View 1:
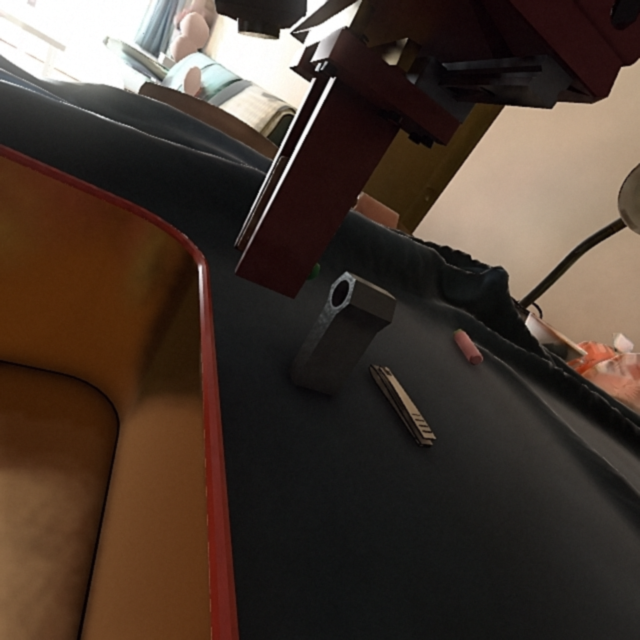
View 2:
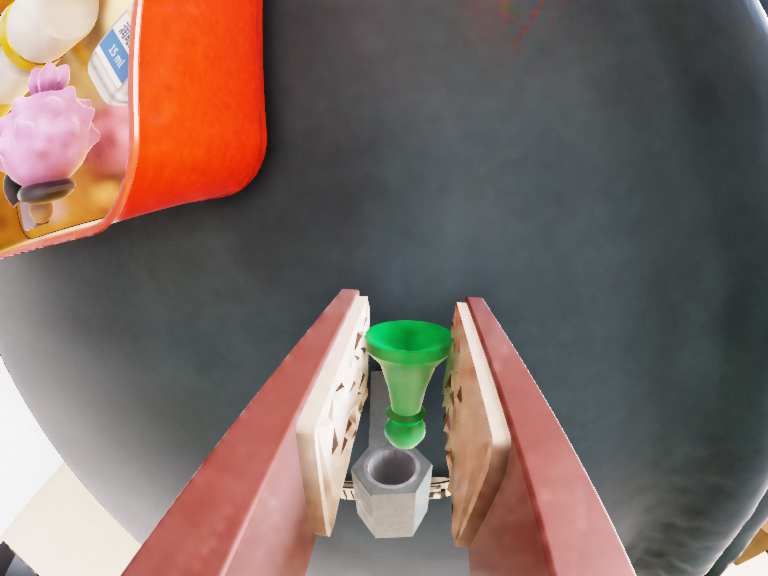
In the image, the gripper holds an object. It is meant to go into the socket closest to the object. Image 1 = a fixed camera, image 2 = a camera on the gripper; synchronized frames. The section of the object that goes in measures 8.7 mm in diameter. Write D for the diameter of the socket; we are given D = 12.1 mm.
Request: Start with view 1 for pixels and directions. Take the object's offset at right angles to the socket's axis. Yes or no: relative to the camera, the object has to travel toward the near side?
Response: Yes
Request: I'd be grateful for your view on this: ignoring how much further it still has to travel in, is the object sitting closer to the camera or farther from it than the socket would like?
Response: farther
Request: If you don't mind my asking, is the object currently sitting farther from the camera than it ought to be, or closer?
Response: farther
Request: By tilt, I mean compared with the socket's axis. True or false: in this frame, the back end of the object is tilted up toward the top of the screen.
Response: False
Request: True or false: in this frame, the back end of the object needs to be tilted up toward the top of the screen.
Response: True
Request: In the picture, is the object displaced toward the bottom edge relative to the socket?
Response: No
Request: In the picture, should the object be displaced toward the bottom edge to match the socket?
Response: Yes
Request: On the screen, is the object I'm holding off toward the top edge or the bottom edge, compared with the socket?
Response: top
